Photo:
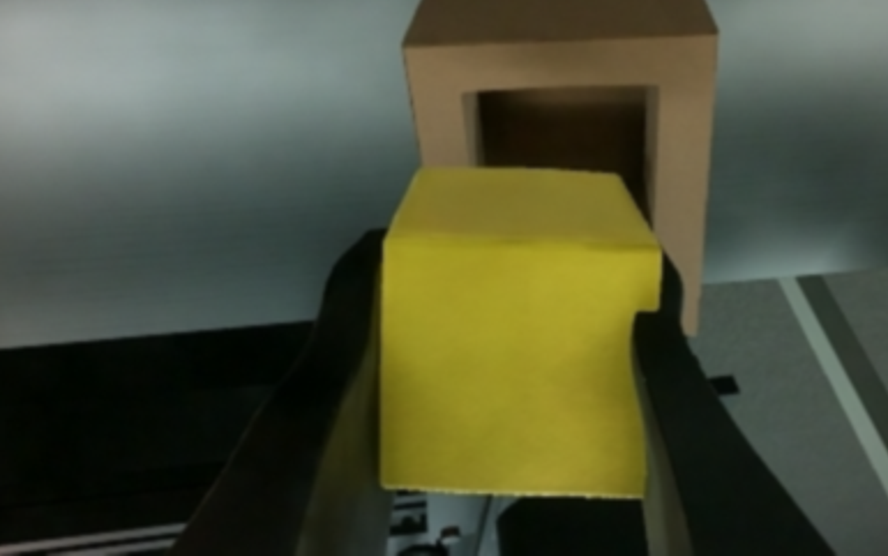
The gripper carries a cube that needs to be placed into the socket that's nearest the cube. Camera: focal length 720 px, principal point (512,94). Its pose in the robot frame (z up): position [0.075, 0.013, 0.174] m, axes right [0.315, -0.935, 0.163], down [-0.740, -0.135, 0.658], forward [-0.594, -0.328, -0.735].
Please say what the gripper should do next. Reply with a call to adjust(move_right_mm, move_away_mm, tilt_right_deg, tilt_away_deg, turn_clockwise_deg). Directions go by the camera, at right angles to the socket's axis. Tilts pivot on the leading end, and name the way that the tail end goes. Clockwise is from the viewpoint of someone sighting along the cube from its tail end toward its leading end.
adjust(7.9, -0.8, -2, 21, -5)
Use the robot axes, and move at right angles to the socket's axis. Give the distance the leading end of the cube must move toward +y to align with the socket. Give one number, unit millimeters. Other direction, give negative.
-7.0
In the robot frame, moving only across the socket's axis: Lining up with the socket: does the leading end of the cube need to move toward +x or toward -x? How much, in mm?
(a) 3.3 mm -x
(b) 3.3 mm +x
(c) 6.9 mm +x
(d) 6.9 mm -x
b
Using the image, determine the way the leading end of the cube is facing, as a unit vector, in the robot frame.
[-0.46, -0.32, -0.82]
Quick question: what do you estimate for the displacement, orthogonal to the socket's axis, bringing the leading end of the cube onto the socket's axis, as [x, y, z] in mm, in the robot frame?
[3.3, -7.0, 1.6]
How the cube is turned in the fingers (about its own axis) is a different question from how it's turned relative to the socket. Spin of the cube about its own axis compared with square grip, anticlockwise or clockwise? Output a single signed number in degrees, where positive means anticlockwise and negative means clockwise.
-5
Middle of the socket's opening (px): (562,167)
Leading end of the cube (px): (516,263)
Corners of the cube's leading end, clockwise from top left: (417,163), (621,170), (611,360), (415,352)
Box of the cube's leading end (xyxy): [415, 163, 621, 360]
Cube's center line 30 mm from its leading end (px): (512,352)
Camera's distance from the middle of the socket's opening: 14.8 cm
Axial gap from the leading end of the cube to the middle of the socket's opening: 27.7 mm
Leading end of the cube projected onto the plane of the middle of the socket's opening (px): (523,169)
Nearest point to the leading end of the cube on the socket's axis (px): (562,262)
